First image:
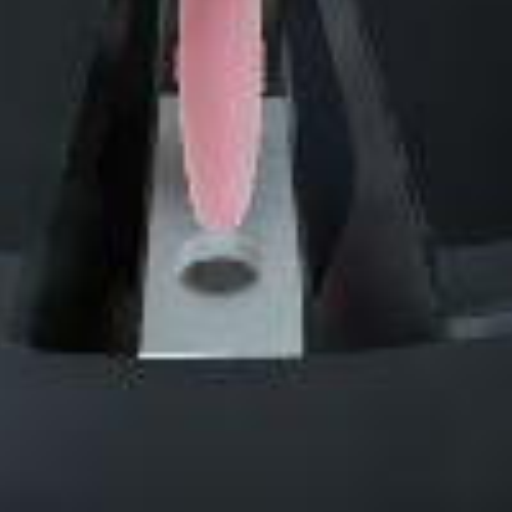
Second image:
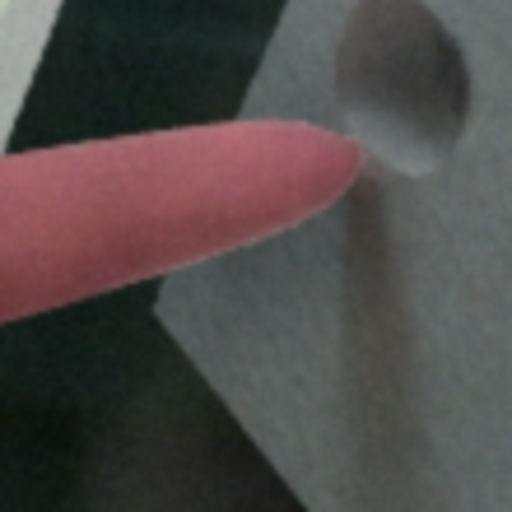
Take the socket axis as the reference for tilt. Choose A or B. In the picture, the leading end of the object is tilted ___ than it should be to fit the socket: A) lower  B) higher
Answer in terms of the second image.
B
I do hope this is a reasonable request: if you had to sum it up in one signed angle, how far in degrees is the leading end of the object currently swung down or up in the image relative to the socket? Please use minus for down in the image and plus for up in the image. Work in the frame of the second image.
+2°
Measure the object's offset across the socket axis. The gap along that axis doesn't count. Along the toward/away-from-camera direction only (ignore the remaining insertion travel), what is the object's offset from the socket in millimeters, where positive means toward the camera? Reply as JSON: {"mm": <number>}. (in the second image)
{"mm": -5.1}
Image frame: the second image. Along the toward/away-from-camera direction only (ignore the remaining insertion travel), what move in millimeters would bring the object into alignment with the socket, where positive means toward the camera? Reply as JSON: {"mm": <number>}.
{"mm": 5.1}
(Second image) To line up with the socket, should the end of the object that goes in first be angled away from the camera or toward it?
away
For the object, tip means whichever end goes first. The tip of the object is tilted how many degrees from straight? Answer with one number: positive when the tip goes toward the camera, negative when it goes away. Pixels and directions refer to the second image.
+2°
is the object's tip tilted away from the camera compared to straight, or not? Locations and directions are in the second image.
no
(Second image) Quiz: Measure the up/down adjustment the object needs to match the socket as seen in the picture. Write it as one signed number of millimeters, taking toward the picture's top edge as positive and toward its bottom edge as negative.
+4.8 mm
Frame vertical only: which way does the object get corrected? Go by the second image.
Toward the top
